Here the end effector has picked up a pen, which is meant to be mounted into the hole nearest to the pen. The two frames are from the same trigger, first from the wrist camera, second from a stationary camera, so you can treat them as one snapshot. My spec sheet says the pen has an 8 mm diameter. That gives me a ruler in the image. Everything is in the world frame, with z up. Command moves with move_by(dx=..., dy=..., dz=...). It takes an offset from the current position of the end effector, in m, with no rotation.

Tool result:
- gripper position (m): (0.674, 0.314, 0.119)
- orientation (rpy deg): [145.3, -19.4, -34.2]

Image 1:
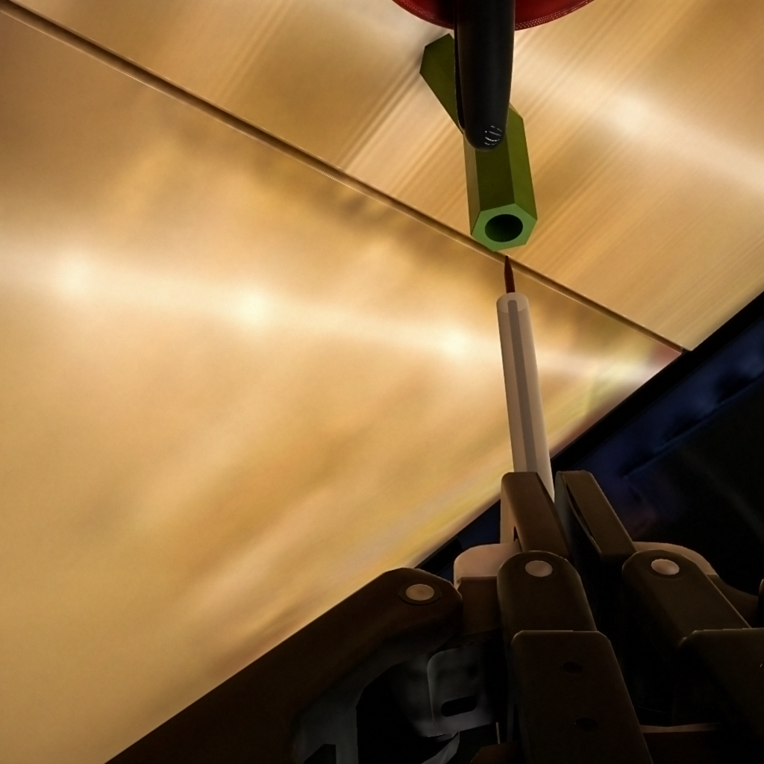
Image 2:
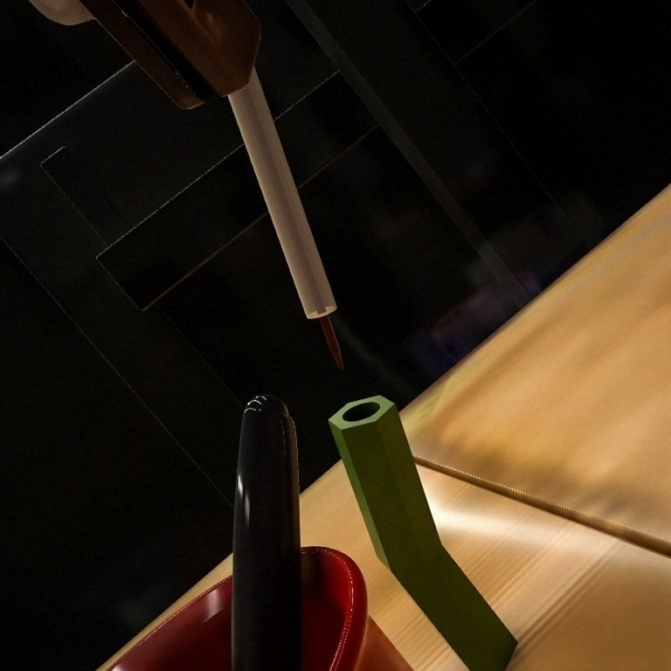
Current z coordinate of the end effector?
0.119
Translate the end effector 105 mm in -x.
move_by(dx=-0.105, dy=0.000, dz=0.000)
